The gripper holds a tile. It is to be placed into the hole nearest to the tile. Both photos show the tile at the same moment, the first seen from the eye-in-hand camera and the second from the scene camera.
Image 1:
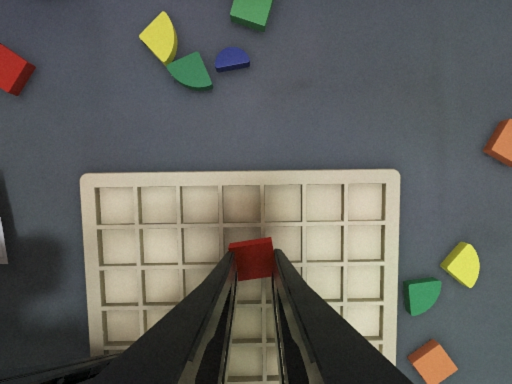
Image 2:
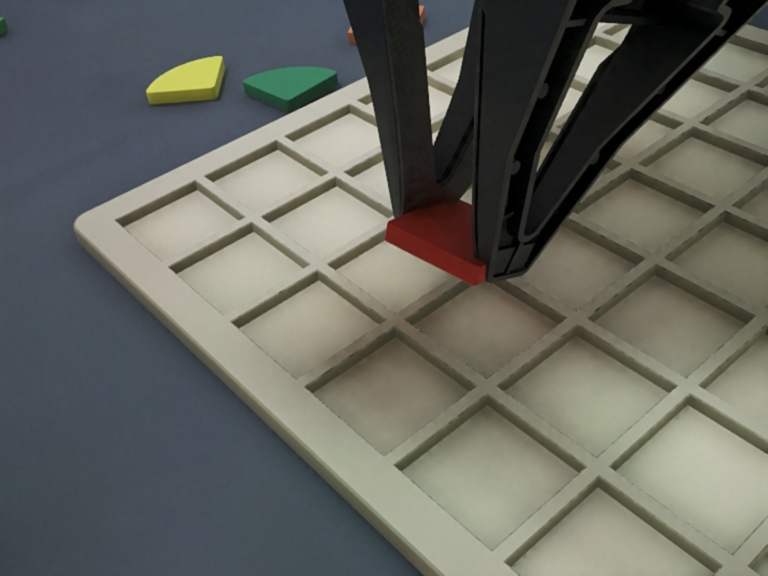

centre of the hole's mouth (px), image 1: (242, 245)
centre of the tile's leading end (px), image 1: (253, 256)
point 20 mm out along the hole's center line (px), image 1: (239, 258)
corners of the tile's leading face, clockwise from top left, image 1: (228, 242), (271, 236), (277, 269), (238, 275)
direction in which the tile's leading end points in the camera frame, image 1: [0.00, -0.33, 0.94]
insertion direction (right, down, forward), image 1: [-0.01, -0.04, 1.00]
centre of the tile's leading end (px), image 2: (459, 247)
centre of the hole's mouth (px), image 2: (484, 318)
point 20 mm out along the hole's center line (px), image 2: (484, 252)
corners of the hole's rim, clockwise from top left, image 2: (404, 319), (483, 266), (566, 318), (486, 378)
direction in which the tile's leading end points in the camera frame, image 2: [-0.15, 0.85, 0.50]
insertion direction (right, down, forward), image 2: [0.08, 0.75, 0.66]
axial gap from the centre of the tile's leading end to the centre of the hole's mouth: 16.3 mm
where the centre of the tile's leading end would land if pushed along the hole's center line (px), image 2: (461, 300)
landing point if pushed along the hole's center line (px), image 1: (254, 246)

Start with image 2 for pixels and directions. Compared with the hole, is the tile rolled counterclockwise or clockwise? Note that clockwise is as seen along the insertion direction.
counterclockwise

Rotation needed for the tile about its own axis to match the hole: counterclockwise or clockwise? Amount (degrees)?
clockwise, 9.6°

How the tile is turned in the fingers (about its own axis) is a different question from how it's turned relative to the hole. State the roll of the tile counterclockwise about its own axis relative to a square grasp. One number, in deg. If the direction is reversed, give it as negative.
10.5

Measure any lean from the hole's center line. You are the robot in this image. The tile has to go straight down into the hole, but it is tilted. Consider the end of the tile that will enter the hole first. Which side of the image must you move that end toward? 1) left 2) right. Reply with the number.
2

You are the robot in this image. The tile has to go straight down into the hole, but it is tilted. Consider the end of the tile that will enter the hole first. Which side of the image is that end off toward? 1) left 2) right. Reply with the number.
1

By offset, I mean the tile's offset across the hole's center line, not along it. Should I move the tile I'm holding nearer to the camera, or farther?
I should move it nearer.

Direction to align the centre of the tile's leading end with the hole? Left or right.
right

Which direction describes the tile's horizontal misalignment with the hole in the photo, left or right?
Left

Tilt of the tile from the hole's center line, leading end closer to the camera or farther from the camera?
closer

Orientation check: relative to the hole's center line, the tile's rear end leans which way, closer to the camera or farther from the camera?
farther

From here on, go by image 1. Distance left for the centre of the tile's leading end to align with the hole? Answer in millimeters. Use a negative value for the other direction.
8.4

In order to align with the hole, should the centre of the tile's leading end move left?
yes
